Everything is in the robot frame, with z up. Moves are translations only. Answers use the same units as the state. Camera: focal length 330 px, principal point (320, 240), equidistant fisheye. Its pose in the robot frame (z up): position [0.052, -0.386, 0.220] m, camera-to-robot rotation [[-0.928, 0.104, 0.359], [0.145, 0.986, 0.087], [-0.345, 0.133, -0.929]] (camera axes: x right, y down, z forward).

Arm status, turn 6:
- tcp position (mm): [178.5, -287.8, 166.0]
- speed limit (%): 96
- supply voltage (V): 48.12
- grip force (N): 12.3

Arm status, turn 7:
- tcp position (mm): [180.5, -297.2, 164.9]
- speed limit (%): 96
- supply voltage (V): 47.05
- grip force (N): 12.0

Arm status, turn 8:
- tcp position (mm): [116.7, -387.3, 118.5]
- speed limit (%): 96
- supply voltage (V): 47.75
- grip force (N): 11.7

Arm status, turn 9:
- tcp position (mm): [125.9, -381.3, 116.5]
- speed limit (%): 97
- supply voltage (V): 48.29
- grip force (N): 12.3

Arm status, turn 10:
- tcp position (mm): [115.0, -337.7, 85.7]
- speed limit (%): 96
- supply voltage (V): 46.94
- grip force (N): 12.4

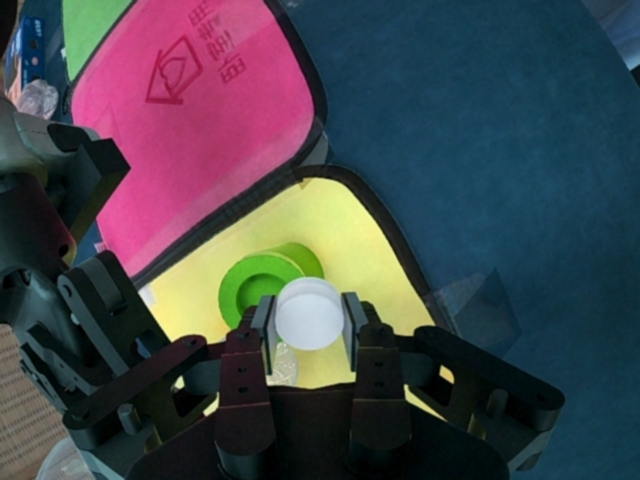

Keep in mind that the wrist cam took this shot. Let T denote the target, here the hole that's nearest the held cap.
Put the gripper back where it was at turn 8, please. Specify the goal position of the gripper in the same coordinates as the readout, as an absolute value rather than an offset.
[116.7, -387.3, 118.5]
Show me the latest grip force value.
12.4 N
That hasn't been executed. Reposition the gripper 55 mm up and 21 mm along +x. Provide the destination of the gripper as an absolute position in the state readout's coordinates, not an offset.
[136.0, -337.7, 140.7]
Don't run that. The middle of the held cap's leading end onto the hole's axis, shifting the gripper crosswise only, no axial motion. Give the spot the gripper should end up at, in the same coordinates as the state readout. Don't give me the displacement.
[136.7, -336.0, 96.6]
